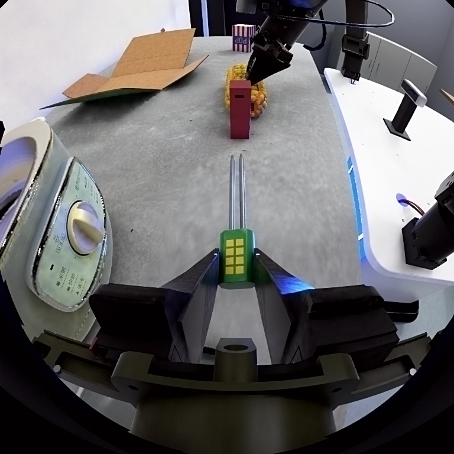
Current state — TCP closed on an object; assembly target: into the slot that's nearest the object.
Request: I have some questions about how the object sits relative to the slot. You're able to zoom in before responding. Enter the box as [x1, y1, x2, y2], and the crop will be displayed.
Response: [140, 70, 290, 220]
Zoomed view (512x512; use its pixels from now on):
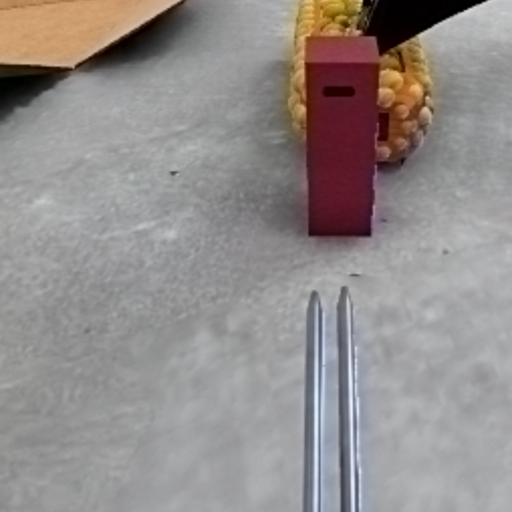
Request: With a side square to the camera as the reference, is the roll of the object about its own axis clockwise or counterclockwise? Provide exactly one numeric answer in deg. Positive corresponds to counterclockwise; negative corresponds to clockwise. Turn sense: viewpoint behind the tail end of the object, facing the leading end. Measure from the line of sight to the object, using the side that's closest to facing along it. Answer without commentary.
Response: +11
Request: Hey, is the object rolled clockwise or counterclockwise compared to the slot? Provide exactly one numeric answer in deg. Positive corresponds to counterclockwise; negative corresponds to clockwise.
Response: +12
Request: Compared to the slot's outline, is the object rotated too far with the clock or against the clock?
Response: against
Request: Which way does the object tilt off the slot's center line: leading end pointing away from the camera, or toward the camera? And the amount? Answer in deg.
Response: 1° away
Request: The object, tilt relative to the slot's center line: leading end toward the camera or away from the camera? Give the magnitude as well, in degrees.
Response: 1° away
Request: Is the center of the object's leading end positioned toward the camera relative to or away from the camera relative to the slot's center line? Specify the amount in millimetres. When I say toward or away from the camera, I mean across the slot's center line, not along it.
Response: 2 mm away
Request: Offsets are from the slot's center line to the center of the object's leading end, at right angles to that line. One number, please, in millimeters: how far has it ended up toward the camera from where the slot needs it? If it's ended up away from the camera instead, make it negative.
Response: -2 mm
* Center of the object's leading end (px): (329, 290)
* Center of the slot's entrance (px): (338, 91)
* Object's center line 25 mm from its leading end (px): (330, 355)
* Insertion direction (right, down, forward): [0.02, -0.87, 0.50]
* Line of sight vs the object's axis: 40°
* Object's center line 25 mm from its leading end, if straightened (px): (330, 357)
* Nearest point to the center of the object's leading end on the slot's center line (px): (349, 284)
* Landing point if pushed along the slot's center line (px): (324, 95)
